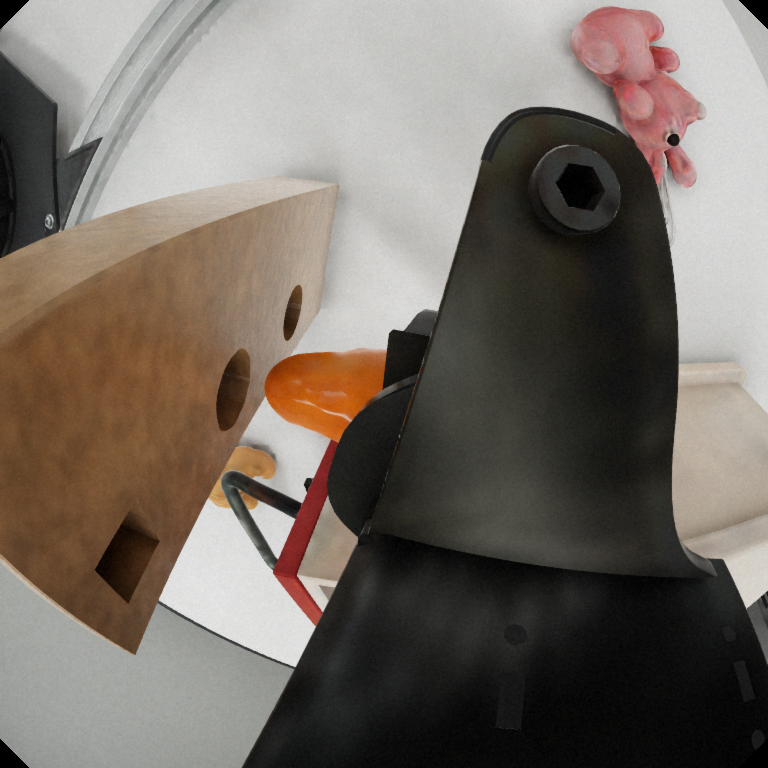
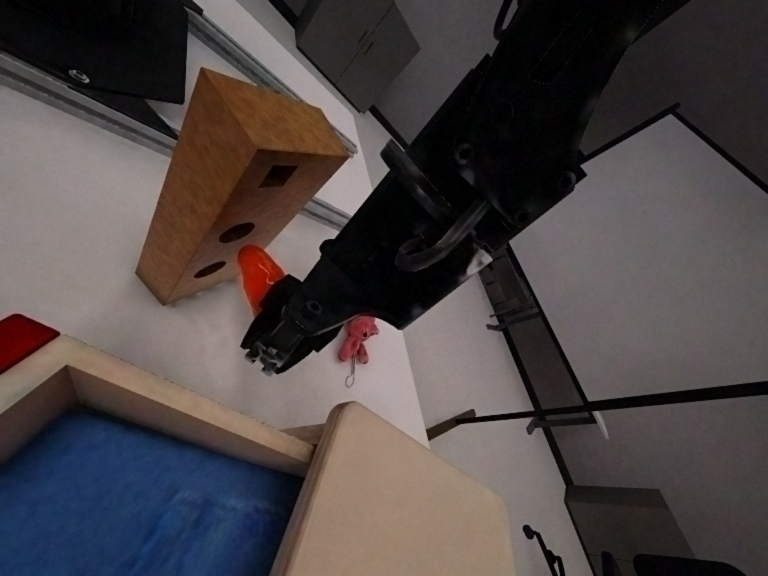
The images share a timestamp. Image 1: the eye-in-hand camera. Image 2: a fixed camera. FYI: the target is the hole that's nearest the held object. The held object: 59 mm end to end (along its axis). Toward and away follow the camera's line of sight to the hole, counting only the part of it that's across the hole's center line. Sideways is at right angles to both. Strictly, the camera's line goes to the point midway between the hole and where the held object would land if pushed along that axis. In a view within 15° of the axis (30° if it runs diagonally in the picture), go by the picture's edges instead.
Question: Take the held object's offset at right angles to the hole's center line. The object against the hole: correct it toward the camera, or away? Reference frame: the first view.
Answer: toward the camera

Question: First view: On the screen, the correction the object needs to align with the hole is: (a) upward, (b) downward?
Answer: (b) downward

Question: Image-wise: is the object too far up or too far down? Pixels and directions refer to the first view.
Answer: Too far up

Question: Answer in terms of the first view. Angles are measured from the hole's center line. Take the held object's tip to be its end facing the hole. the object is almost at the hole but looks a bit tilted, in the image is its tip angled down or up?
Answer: its tip is angled down.

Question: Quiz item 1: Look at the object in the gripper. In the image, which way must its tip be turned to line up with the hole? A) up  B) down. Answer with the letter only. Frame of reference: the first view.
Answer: A

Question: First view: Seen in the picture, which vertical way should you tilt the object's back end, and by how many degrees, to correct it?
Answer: Down, 4°

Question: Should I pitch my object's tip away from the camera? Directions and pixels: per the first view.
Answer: Yes.

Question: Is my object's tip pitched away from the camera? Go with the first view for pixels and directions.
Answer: No.

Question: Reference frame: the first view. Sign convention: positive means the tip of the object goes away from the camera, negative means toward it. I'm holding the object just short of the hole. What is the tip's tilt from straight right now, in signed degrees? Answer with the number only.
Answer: -9
